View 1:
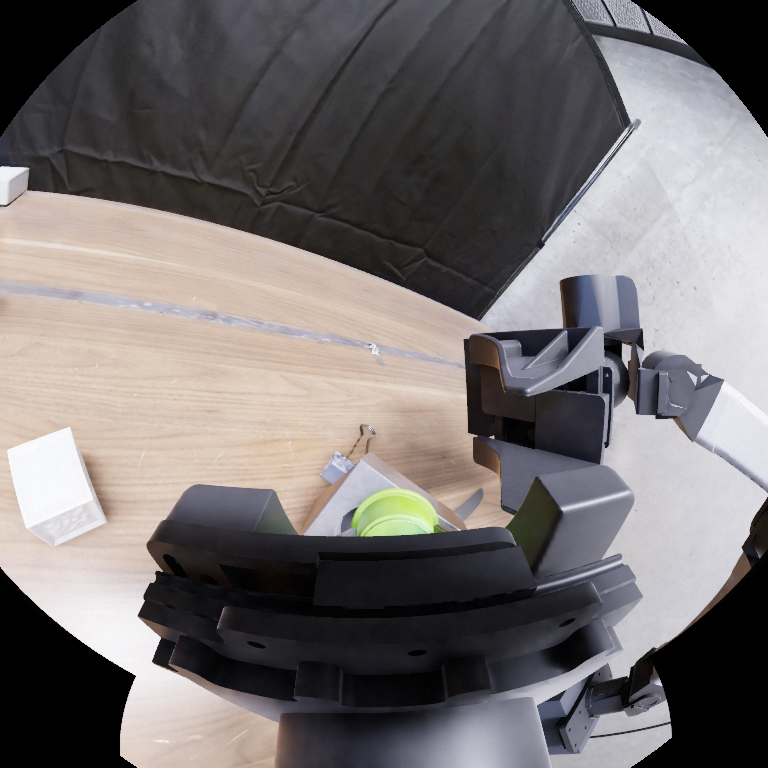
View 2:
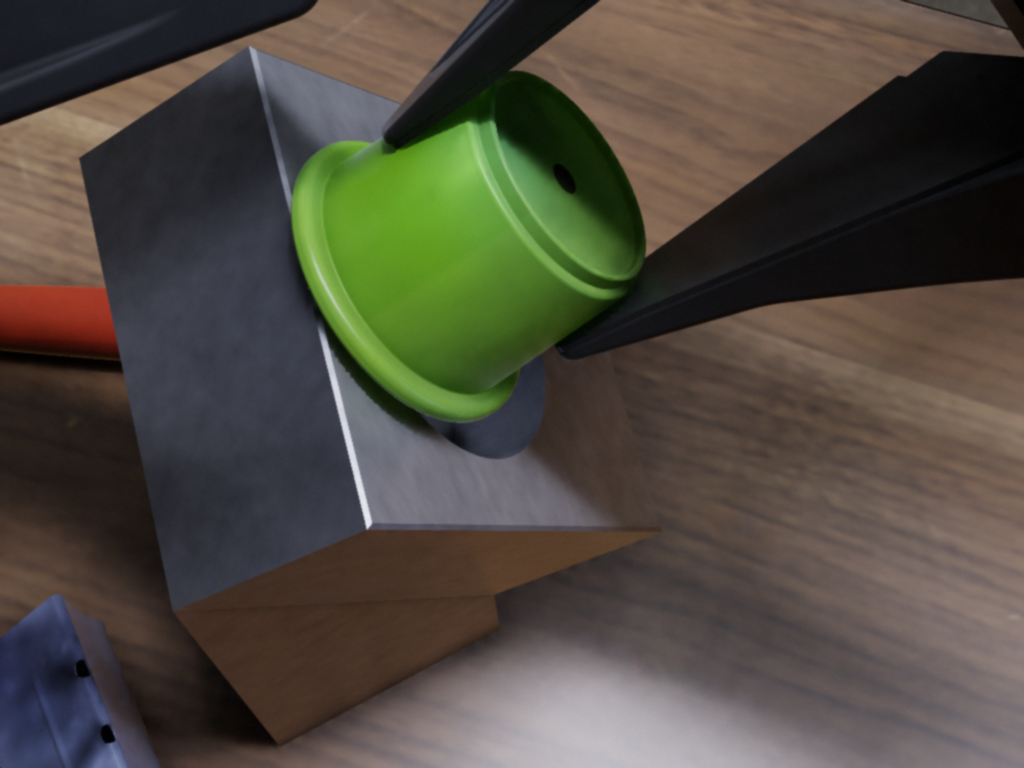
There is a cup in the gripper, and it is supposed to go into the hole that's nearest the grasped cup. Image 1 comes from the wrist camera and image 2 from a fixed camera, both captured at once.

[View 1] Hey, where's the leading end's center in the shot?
(395, 529)
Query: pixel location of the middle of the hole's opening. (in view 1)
(376, 545)
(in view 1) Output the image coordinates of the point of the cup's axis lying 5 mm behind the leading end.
(395, 532)
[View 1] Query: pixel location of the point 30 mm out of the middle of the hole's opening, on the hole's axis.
(369, 566)
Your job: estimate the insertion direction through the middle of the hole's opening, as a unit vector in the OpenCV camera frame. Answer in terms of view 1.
[0.09, 0.11, 0.99]
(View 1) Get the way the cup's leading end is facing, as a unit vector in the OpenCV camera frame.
[0.00, 0.10, 1.00]
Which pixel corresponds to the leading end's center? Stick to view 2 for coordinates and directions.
(406, 283)
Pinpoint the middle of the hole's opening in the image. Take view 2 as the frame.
(454, 315)
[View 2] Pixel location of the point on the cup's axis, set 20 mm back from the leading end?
(496, 223)
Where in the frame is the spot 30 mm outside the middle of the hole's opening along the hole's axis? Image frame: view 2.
(597, 244)
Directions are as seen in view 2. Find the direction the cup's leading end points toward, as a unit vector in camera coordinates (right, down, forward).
[-0.74, 0.43, 0.51]
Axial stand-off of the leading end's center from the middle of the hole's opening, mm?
3.0 mm
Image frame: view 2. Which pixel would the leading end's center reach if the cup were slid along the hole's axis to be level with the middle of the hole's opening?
(392, 290)
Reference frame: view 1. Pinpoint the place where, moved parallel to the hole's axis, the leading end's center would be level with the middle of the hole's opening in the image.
(395, 527)
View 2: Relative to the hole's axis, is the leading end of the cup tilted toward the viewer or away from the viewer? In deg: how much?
1° away
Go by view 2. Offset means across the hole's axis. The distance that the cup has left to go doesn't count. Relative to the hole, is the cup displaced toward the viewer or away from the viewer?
Toward the viewer
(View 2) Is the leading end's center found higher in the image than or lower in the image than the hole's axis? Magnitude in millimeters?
8.3 mm higher
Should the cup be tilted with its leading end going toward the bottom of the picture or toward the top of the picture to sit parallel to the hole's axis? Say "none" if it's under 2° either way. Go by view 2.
Up
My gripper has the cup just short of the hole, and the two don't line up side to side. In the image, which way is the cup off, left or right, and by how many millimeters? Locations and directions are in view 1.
Right, 8.7 mm
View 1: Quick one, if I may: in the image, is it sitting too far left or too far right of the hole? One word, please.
right
